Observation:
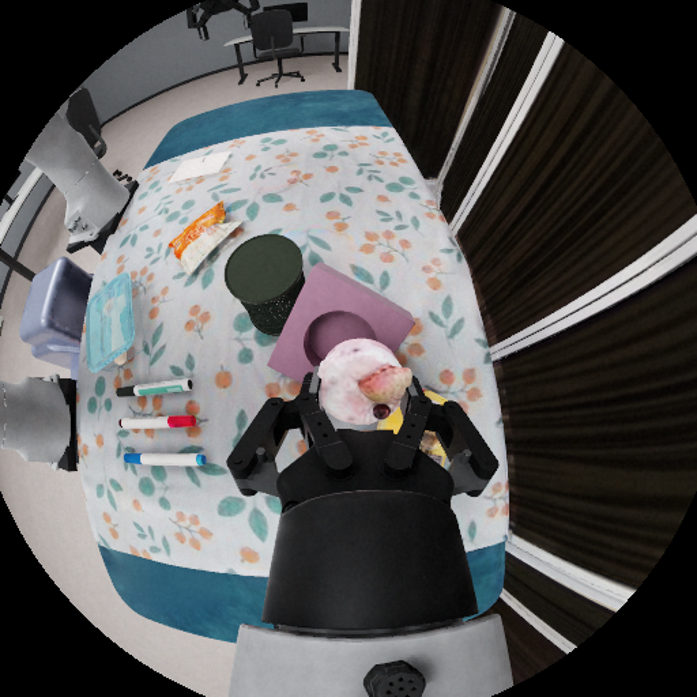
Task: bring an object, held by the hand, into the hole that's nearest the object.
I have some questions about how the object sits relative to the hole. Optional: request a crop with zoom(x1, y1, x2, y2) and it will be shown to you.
zoom(260, 220, 490, 450)
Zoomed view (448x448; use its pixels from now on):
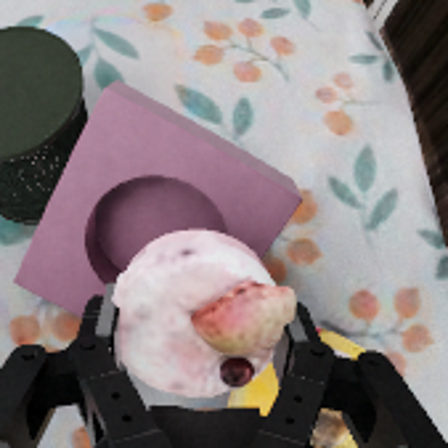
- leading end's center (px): (196, 295)
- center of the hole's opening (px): (156, 245)
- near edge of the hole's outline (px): (163, 176)
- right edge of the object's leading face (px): (269, 303)
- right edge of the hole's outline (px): (228, 254)
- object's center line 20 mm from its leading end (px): (196, 323)

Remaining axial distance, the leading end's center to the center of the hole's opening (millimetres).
Hard to tell from this far: about 18 to 43 mm. A closer look would help.
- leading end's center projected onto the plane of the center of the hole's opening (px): (198, 257)

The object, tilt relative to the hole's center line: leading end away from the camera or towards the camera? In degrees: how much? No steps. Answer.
2° towards

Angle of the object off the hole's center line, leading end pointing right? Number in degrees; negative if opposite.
-1

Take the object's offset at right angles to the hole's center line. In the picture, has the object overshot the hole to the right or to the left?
It has overshot to the right.

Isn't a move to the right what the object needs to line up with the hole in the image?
No

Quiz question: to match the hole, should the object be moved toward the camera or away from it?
Toward it

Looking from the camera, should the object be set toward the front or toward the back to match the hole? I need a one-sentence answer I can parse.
It should be set toward the front.
